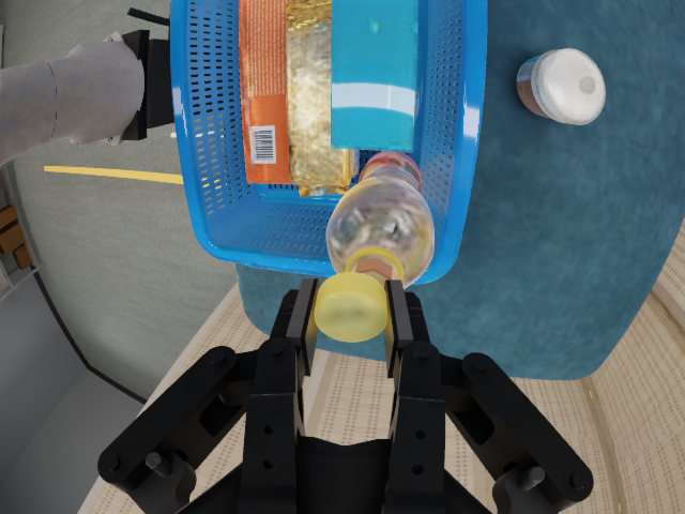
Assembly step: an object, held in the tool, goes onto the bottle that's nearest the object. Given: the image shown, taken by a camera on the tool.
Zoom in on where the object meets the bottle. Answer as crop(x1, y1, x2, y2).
crop(260, 220, 410, 370)
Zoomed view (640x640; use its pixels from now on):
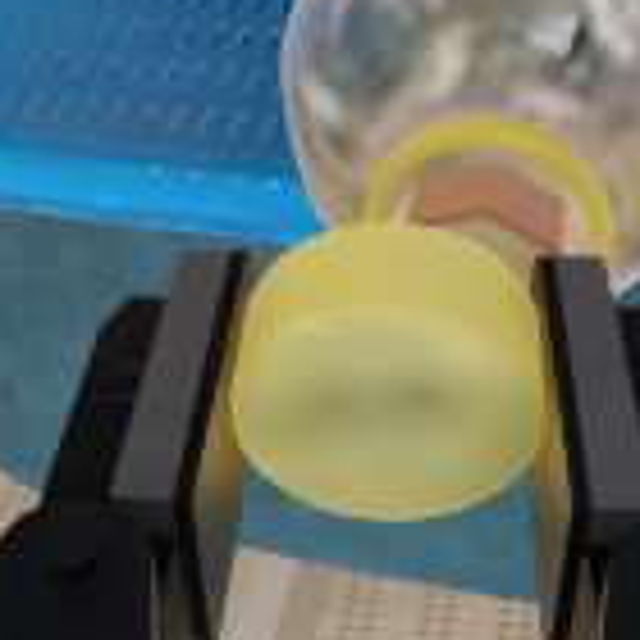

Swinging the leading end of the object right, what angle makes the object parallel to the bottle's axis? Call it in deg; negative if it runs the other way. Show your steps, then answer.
Leading end at [392, 329]
10 mm back along its center line: [388, 402]
If it were straight, that would be at [374, 393]
The difference has a component of 15.2 px right
At about 10.65 px/mm, that's 15.2 / 10.65 = 1.4 mm
Its tail end leans asin(1.4 / 10) = 8° that way, so its leading end points left
Answer: +8

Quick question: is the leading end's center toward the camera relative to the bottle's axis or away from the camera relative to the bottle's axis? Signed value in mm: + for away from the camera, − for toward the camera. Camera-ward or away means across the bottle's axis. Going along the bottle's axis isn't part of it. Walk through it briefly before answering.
Leading end at [392, 329], bottle at [472, 296]
Gap along the axis ≈ 15.2 mm
Pushed straight on, it lands at [416, 245]
Its miss has a component of 37.1 px toward the camera
Scale that way ≈ 7.26 px/mm
Offset = 37.1 / 7.26 = 5.1 mm
Answer: -5.1

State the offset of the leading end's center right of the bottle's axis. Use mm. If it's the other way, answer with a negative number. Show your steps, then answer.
Leading end at [392, 329], bottle at [472, 296]
Gap along the axis ≈ 15.2 mm
Pushed straight on, it lands at [416, 245]
Its miss has a component of 67.2 px left
Scale that way ≈ 9.02 px/mm
Offset = 67.2 / 9.02 = 7.5 mm
Answer: -7.5

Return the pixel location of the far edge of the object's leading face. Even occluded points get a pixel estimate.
[370, 424]

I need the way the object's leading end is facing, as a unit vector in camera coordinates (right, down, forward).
[0.07, -0.59, 0.80]

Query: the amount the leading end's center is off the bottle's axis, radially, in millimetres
9.0 mm
